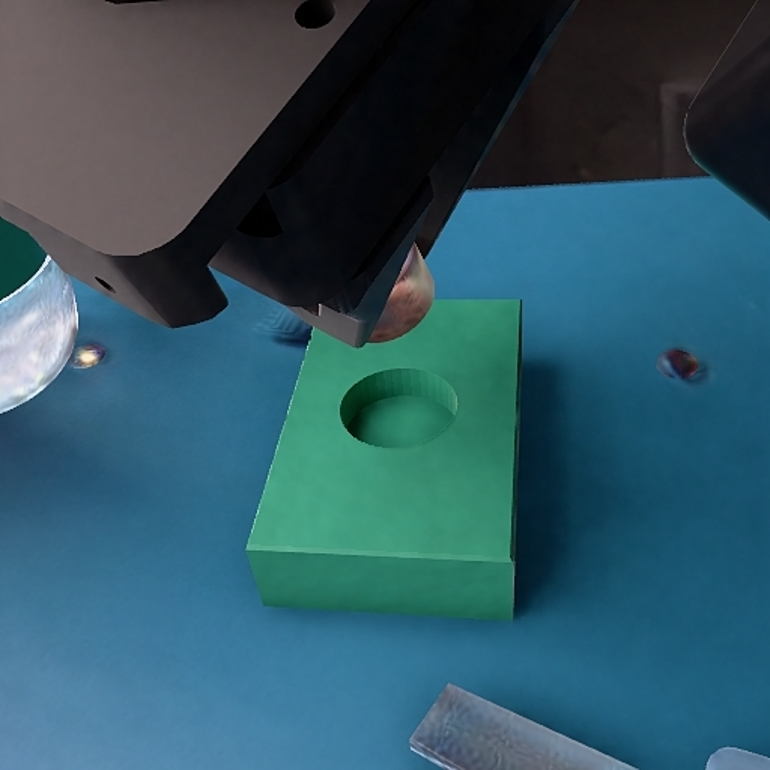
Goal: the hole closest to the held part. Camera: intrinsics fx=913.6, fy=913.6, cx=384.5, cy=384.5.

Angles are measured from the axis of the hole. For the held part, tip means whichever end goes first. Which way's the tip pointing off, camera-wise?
Away from the camera.
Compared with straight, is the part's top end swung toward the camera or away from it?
The top end is swung toward the camera.
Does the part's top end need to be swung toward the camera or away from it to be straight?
The top end needs to be swung away from the camera.
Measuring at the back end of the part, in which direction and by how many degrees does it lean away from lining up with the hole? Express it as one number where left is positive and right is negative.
+15°
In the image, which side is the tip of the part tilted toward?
Right
